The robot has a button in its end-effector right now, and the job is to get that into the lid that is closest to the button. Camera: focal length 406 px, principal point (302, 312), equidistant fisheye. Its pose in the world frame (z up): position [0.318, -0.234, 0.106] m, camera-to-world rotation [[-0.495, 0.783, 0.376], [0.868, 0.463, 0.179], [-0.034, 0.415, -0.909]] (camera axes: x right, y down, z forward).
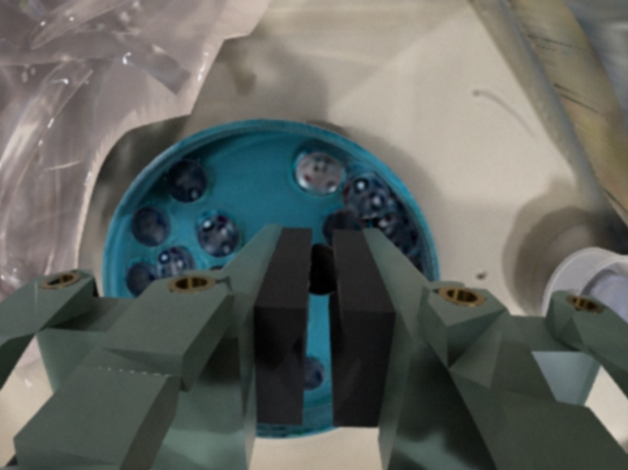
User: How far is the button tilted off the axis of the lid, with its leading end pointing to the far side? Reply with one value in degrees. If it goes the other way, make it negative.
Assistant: +11
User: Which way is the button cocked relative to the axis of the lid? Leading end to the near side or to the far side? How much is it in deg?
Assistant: Far side, 11°
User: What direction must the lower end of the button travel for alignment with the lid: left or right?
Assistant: Left
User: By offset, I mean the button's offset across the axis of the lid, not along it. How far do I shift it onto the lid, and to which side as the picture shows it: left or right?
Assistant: 14 mm to the left
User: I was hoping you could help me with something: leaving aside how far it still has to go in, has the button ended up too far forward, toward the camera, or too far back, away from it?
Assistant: forward
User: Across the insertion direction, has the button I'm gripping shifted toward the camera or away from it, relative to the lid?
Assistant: It has shifted toward the camera.
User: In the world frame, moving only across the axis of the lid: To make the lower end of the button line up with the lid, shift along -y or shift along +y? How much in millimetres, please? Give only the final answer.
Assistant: -y, 8 mm
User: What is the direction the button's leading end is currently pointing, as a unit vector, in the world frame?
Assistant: [0.16, 0.09, -0.98]
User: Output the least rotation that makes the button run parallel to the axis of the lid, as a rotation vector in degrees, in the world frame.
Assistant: [-5, 9, 0]
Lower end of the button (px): (320, 268)
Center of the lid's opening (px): (263, 304)
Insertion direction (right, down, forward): [0.03, -0.41, 0.91]
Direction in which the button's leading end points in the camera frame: [0.03, -0.24, 0.97]
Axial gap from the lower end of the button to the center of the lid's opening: 4 mm
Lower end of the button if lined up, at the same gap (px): (261, 310)
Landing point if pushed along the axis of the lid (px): (320, 264)
